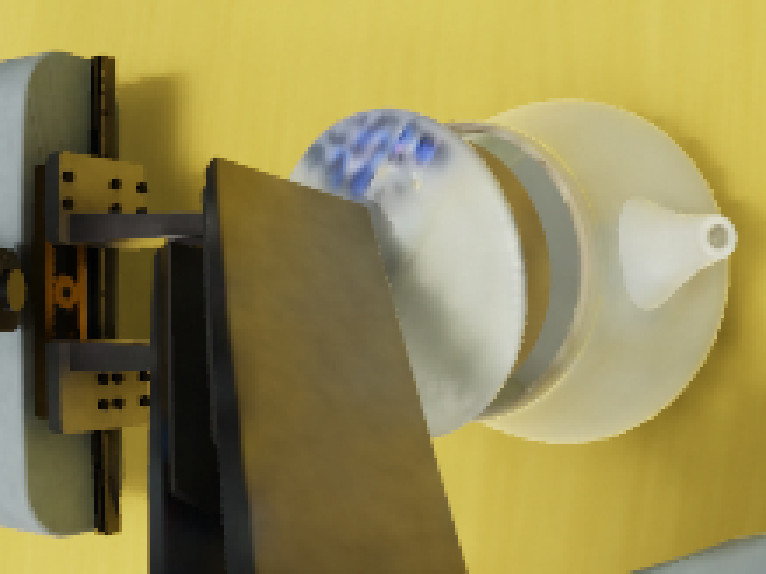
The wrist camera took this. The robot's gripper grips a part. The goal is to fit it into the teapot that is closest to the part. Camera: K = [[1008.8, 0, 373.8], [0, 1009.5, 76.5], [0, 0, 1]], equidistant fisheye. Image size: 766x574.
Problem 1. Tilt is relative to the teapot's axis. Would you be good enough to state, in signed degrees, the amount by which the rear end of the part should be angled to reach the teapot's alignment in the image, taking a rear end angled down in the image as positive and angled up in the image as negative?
-7°
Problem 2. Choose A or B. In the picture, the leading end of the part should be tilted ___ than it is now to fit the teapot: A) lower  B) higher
A
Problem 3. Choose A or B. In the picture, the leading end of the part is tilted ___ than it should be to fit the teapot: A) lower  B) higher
B
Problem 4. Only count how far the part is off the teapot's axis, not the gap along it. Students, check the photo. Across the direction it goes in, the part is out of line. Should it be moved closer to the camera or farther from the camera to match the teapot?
Farther
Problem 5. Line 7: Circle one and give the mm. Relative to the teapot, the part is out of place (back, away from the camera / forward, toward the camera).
Forward, toward the camera, 2.6 mm
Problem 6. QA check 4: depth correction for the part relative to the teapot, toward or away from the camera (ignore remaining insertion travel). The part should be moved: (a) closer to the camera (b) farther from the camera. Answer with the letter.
b
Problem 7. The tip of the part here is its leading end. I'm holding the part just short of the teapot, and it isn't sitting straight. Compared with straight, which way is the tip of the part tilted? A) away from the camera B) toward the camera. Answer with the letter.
B
